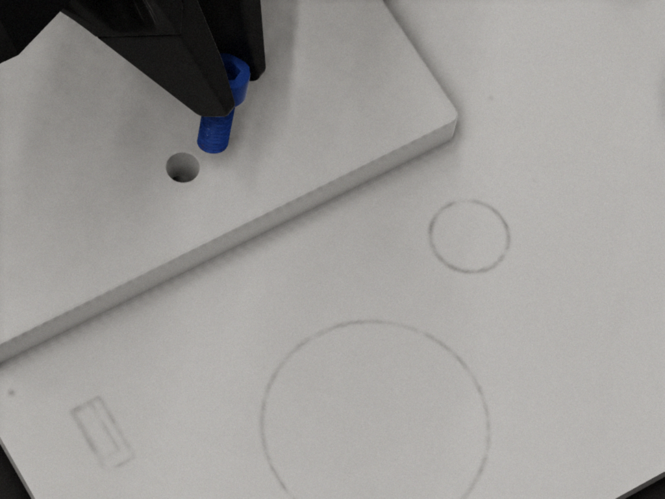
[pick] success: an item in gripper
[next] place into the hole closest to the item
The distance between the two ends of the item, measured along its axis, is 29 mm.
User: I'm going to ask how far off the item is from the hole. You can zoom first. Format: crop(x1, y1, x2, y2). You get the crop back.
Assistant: crop(120, 60, 290, 230)
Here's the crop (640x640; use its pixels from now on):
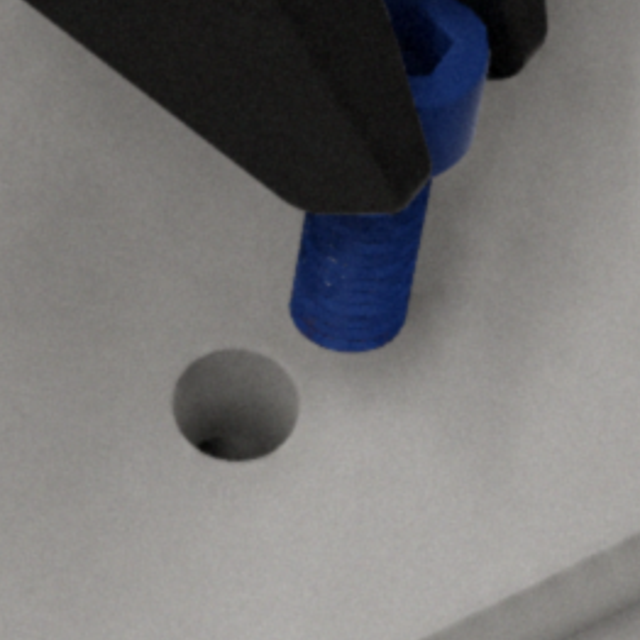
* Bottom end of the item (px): (347, 314)
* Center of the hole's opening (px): (236, 403)
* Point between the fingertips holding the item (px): (423, 124)
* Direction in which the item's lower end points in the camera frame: [-0.16, 0.64, 0.75]
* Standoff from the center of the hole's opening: 9.9 mm
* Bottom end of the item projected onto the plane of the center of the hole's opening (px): (341, 377)
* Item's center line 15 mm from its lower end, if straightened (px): (356, 215)
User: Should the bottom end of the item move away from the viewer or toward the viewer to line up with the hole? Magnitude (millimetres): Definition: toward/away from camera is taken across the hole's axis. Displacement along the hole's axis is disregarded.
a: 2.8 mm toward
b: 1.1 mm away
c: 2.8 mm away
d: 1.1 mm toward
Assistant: a
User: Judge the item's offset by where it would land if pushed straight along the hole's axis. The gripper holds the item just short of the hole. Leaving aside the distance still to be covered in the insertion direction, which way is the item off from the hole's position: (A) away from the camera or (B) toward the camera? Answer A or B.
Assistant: A
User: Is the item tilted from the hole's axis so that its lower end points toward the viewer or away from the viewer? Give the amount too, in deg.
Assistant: Toward, 15°
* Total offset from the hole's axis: 7.9 mm
